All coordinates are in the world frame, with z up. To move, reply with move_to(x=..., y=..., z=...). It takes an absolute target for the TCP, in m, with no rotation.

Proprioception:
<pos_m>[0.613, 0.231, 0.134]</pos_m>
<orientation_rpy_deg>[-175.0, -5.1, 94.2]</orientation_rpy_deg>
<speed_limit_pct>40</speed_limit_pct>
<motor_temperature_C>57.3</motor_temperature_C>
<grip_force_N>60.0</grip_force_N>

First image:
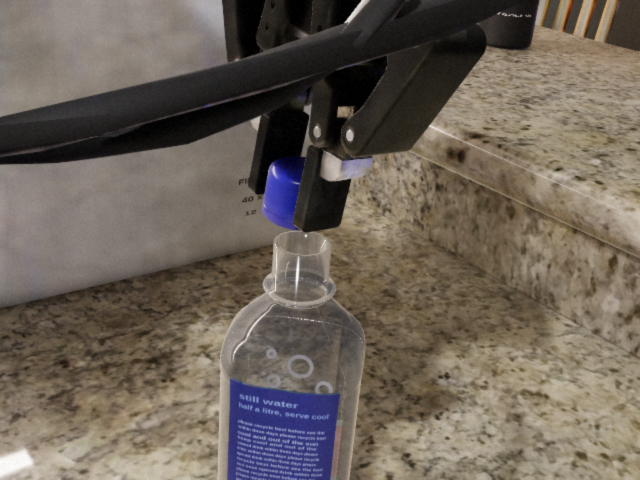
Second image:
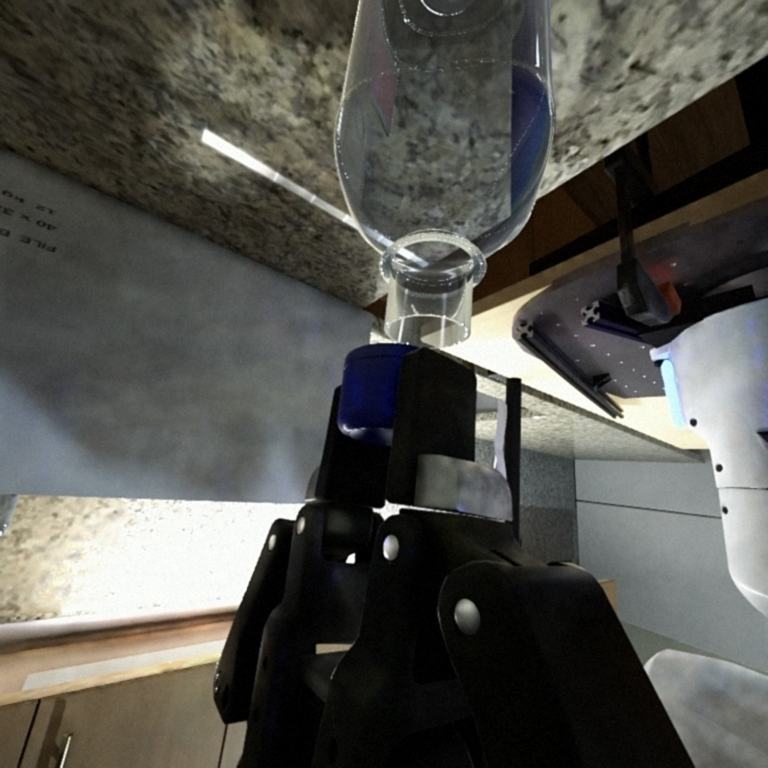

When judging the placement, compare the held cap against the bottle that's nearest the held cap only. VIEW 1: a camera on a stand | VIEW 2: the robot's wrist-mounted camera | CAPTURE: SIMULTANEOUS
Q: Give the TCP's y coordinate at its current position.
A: 0.231 m
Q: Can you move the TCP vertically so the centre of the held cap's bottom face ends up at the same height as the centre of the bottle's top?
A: move_to(x=0.613, y=0.231, z=0.125)
